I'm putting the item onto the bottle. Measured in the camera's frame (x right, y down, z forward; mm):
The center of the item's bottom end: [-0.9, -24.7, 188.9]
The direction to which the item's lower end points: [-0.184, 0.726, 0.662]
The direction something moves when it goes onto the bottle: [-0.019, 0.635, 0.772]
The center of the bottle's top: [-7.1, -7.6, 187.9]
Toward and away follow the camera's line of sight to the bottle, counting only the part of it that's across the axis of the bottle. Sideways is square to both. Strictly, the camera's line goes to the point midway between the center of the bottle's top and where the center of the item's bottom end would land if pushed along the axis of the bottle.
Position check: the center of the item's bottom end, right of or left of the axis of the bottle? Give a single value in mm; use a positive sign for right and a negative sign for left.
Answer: 6

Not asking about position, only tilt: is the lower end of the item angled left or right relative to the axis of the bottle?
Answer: left

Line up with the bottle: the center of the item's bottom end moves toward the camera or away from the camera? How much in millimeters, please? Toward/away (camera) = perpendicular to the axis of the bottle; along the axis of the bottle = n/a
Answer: toward, 14 mm

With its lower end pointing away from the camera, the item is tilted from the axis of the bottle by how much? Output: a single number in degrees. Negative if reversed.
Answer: -8
